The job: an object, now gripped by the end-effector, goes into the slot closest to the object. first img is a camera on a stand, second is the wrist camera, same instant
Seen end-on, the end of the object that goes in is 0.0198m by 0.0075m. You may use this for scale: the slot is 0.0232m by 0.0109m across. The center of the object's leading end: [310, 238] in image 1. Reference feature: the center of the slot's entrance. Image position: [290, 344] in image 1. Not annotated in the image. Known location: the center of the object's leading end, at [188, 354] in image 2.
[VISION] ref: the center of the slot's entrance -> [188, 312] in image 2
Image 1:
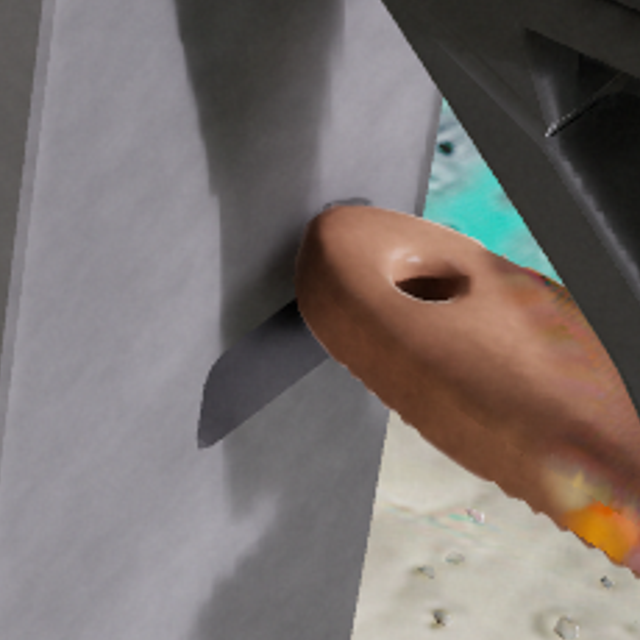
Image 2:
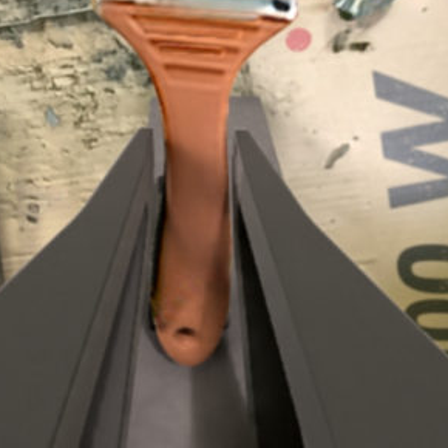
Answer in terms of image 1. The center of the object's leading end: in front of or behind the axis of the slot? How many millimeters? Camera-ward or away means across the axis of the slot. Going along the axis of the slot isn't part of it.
9 mm in front

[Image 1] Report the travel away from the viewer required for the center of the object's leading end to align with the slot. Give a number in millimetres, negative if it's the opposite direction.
9

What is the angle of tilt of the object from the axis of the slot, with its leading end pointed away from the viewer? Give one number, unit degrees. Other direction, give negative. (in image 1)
-1

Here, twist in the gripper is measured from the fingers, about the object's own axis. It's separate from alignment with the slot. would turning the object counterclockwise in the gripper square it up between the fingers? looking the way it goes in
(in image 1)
yes

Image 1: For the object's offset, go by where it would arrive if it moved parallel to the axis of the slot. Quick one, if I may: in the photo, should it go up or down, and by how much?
Down, 8 mm

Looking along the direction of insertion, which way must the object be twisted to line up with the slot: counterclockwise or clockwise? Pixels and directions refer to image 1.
counterclockwise

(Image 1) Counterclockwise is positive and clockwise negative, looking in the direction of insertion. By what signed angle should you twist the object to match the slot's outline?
+8°
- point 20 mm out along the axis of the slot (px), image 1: [480, 467]
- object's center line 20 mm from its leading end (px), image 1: [503, 365]
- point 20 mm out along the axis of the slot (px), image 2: [189, 260]
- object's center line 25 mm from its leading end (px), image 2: [189, 283]
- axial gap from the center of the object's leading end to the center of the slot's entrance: 0 mm
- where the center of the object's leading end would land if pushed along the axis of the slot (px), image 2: [188, 355]
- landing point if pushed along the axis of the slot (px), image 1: [308, 237]

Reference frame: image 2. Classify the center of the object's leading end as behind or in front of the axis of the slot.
in front
